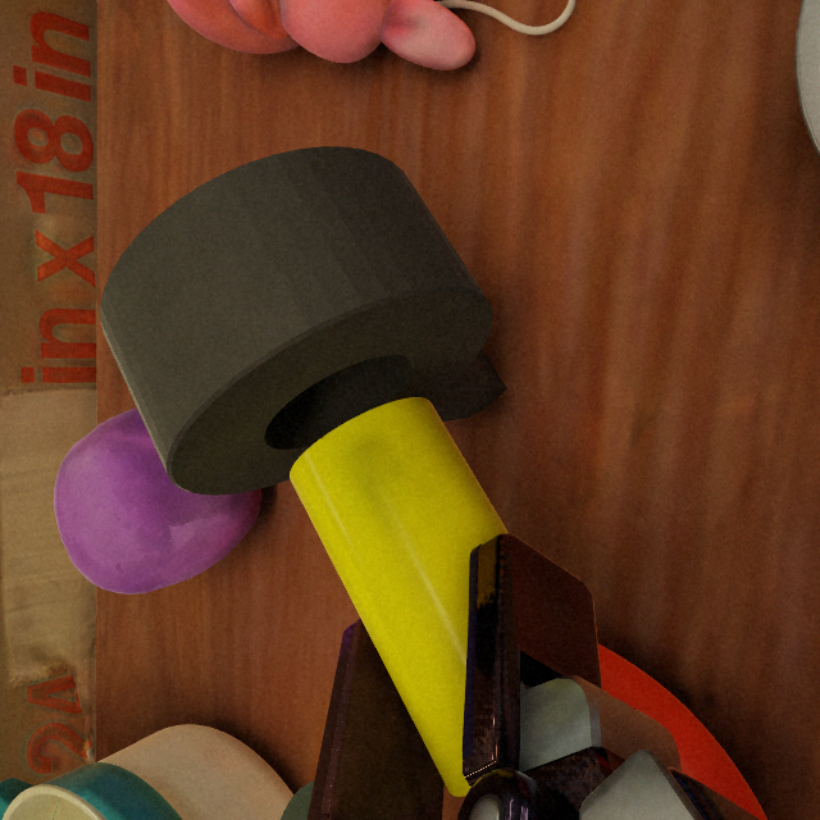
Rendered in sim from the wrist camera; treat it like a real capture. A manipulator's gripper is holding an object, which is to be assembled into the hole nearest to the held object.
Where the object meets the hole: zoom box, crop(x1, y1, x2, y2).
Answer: crop(170, 300, 630, 760)
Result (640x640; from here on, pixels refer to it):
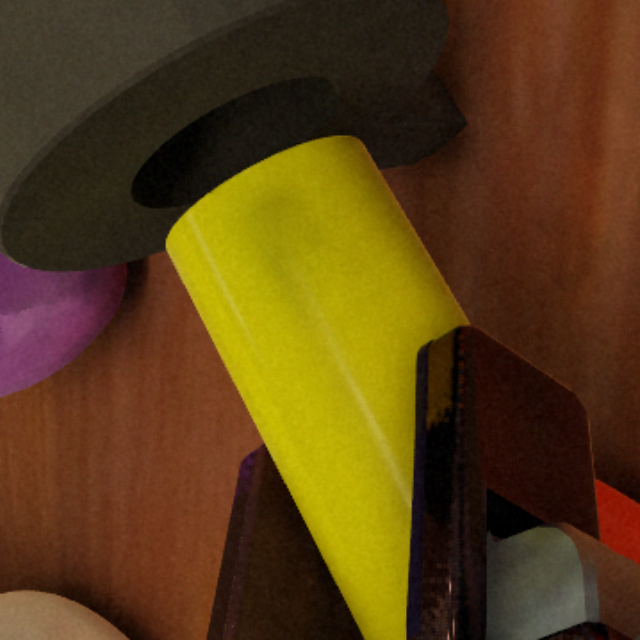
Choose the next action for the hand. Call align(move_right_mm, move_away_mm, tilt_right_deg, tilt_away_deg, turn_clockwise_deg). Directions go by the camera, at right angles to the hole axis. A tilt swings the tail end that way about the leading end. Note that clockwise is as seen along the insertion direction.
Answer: align(0.1, -1.7, 0, 0, 0)
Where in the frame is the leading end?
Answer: (265, 196)
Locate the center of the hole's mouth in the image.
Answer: (238, 145)
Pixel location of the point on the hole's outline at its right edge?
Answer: (339, 90)
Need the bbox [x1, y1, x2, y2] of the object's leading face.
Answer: [164, 133, 361, 253]
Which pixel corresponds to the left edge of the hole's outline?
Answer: (135, 202)
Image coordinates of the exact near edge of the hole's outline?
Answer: (217, 107)
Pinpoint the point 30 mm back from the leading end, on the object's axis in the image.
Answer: (375, 397)
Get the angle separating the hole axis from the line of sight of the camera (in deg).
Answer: 70°
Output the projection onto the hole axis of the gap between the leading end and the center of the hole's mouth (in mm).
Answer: 8 mm
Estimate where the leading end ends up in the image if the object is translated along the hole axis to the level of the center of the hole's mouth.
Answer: (240, 149)
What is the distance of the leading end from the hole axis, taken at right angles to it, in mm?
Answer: 2 mm
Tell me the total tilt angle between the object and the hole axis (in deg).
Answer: 0°
